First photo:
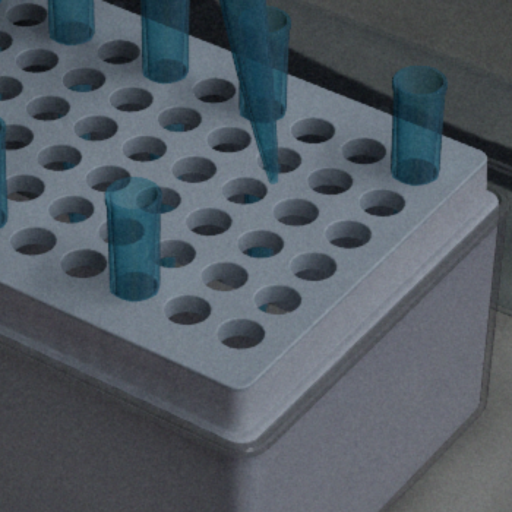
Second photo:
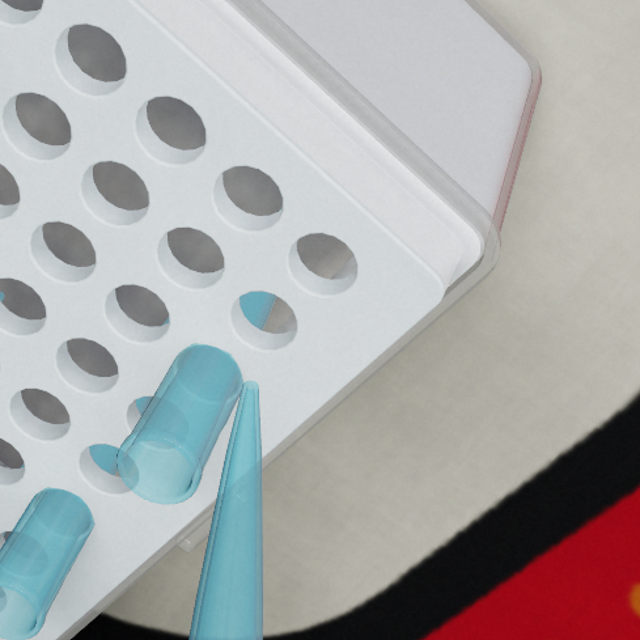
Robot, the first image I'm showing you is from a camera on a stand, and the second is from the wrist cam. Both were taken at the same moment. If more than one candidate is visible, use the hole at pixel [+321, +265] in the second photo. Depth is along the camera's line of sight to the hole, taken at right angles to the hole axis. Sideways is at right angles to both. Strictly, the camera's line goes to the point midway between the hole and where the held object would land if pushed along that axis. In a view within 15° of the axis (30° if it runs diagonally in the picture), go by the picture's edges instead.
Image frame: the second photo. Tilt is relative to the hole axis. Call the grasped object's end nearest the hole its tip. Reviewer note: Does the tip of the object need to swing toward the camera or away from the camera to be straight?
The tip needs to swing 4° away from the camera.

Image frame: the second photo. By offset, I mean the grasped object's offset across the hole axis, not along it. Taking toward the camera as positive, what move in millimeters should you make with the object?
-4.7 mm

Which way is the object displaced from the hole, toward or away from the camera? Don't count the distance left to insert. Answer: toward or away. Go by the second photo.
toward

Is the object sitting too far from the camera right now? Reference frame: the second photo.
No

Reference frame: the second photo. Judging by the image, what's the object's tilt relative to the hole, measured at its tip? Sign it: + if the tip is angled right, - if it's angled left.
-14°

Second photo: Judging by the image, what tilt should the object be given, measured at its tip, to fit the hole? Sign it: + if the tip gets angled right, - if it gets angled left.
14°

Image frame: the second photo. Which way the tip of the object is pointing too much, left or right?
It points too much to the left.
